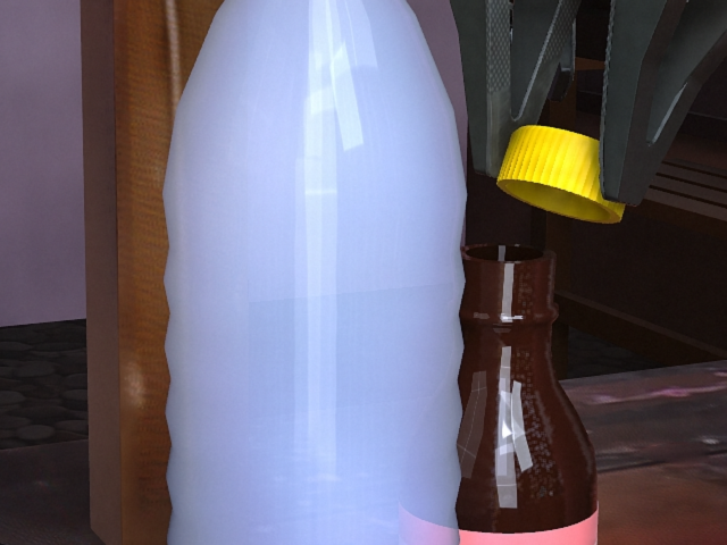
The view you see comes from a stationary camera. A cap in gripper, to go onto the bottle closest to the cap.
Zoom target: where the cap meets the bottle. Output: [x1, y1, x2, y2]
[370, 50, 720, 400]
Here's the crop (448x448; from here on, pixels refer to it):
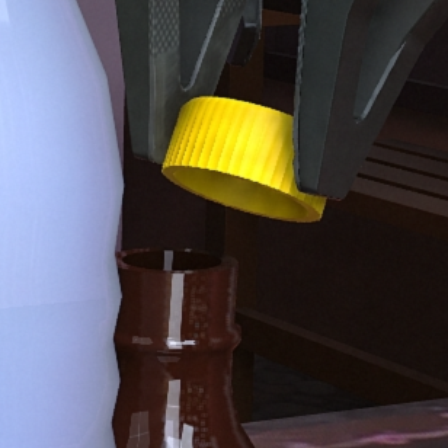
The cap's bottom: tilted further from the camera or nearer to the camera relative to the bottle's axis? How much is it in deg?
21° nearer
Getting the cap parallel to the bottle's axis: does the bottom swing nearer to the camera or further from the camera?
Further
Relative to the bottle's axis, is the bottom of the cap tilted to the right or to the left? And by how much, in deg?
15° left
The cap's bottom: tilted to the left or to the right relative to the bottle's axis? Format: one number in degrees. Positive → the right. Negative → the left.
-15
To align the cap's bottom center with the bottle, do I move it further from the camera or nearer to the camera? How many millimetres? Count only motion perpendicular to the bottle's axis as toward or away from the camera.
2.1 mm further
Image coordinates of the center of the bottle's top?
[171, 260]
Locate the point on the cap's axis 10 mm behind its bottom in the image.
[256, 144]
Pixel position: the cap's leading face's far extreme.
[231, 207]
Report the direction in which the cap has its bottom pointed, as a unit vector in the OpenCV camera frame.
[-0.30, 0.94, -0.13]
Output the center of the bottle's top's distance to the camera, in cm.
46.8 cm
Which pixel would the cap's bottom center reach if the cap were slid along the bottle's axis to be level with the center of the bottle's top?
[238, 264]
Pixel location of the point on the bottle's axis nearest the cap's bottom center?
[173, 190]
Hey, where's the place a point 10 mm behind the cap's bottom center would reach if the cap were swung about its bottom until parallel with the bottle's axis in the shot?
[242, 141]
